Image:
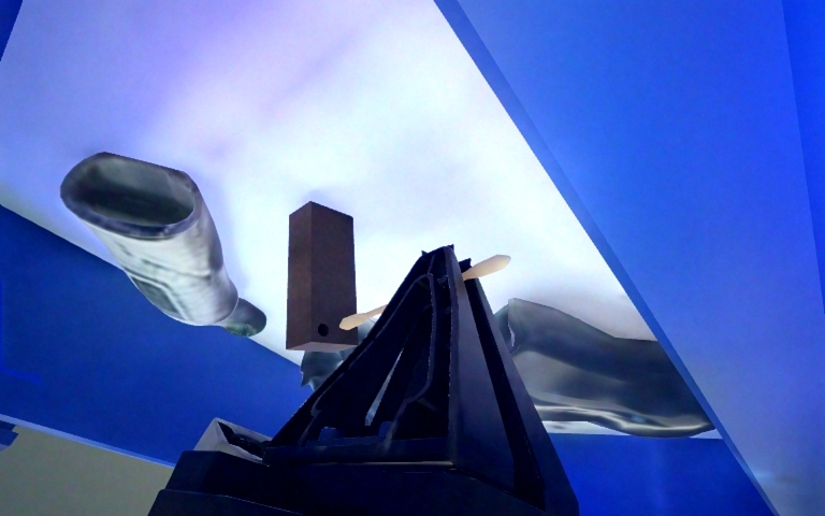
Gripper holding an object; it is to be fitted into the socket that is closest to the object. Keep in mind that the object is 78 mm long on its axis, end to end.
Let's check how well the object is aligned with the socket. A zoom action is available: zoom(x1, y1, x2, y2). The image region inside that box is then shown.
zoom(270, 260, 390, 380)
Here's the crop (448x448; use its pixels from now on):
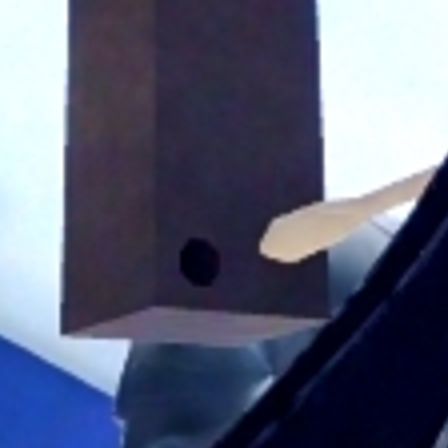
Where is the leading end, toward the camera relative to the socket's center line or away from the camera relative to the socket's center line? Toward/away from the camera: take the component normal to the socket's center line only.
toward
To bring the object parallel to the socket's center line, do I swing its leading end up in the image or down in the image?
up
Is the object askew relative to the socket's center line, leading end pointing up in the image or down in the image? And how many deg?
down, 3°
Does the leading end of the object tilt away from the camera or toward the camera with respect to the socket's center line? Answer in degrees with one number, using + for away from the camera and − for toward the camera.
-2
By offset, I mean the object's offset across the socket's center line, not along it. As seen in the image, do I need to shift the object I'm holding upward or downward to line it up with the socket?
upward
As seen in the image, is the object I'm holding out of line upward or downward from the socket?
downward
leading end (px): (265, 247)
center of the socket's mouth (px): (199, 262)
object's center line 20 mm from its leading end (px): (391, 196)
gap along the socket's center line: 14 mm
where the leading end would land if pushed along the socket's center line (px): (187, 273)
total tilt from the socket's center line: 4°
